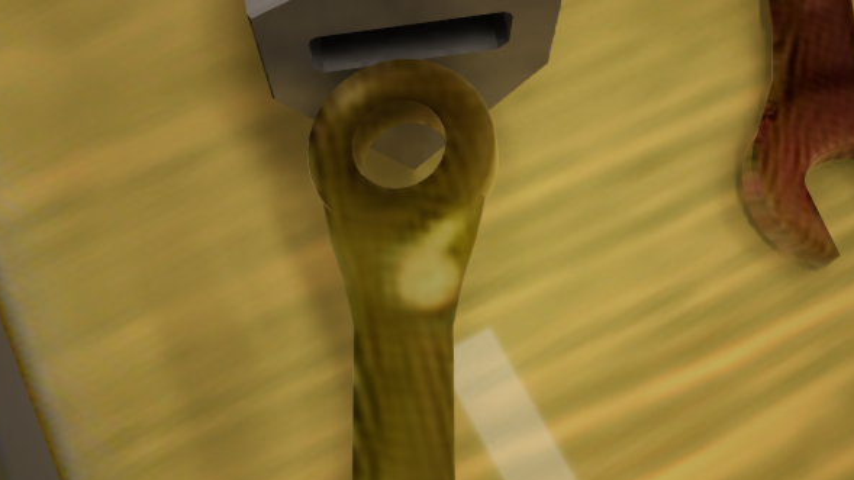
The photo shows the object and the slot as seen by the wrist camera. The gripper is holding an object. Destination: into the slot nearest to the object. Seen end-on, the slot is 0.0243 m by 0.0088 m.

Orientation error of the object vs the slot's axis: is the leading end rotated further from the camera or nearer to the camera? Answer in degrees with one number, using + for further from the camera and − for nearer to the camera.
0
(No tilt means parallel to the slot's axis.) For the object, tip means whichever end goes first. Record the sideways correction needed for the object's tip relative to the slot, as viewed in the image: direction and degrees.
Left, 8°
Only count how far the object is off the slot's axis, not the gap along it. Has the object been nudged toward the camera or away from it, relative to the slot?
Away from it
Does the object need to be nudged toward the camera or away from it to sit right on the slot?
Toward it
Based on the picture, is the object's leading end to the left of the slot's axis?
Yes
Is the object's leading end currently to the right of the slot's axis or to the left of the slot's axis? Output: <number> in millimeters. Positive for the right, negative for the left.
-2
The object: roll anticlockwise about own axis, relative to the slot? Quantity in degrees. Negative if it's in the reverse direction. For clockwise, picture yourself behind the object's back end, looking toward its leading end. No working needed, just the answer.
+9
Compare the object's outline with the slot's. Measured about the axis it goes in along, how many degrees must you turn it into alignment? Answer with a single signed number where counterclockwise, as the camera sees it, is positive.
-9 degrees
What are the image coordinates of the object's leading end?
(402, 68)
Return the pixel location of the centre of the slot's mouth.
(411, 43)
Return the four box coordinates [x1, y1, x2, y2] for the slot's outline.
[306, 10, 513, 73]
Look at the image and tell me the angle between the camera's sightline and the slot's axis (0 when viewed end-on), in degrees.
61°
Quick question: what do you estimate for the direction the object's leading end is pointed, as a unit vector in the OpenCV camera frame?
[-0.01, -0.96, 0.29]
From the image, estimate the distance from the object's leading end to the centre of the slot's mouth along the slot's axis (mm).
0 mm
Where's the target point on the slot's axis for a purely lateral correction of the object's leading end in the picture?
(411, 45)
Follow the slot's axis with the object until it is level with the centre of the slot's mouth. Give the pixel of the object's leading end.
(402, 66)
